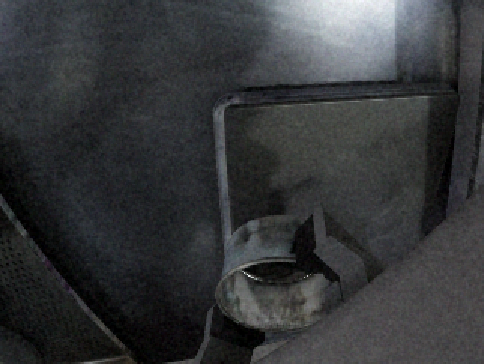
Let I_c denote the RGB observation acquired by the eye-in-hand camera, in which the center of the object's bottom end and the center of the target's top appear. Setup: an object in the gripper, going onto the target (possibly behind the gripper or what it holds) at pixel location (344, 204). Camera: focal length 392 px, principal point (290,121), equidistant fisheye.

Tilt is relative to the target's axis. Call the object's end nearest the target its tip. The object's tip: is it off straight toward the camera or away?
Away, by 4°.
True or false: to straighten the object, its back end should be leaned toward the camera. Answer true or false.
false
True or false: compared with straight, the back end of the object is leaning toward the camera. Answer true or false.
true
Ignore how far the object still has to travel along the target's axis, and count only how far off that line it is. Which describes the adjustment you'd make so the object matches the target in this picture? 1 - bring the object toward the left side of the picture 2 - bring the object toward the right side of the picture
2
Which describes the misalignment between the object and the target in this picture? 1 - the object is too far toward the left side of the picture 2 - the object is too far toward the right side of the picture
1
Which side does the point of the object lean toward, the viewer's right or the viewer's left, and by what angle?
The viewer's right, 10°
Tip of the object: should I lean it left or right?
Left.
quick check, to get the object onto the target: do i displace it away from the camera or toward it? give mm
away from the camera, 12.0 mm
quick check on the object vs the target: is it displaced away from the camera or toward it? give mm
toward the camera, 12.0 mm
